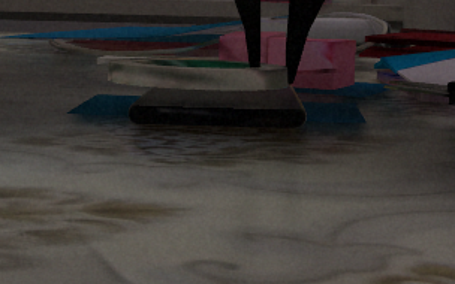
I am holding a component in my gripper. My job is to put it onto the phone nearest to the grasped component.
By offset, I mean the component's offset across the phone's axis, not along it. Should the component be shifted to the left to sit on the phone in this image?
No
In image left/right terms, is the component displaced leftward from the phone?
Yes
